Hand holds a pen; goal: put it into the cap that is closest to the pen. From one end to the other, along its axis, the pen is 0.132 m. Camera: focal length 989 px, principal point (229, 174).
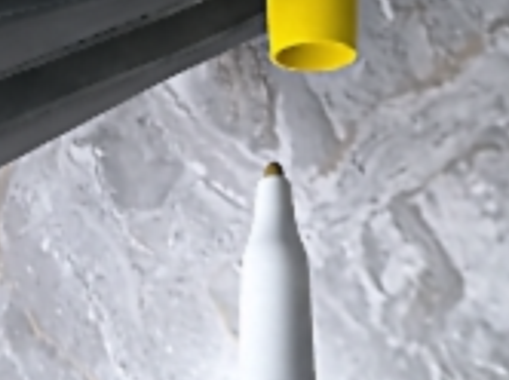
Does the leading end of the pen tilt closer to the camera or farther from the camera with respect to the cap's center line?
Farther

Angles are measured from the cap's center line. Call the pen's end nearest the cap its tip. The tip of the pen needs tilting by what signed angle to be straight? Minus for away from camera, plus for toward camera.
+13°

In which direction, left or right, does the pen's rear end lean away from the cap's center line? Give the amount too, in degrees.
0°

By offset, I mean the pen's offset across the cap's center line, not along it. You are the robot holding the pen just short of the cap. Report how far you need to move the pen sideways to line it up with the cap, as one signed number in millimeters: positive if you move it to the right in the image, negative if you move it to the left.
+5.2 mm

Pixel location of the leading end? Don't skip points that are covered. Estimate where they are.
(273, 162)

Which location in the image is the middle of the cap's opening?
(314, 57)

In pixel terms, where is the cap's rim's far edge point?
(313, 70)

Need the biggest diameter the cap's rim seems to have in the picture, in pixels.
76 px

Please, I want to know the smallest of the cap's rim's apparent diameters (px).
27 px

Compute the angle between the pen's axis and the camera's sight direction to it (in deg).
62°

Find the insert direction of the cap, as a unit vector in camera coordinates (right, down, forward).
[0.00, -0.97, 0.25]

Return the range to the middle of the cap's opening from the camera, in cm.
12.6 cm

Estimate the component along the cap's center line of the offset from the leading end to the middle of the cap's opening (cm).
1.37 cm

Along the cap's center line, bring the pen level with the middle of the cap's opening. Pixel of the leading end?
(272, 57)

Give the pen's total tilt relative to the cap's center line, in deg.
13°
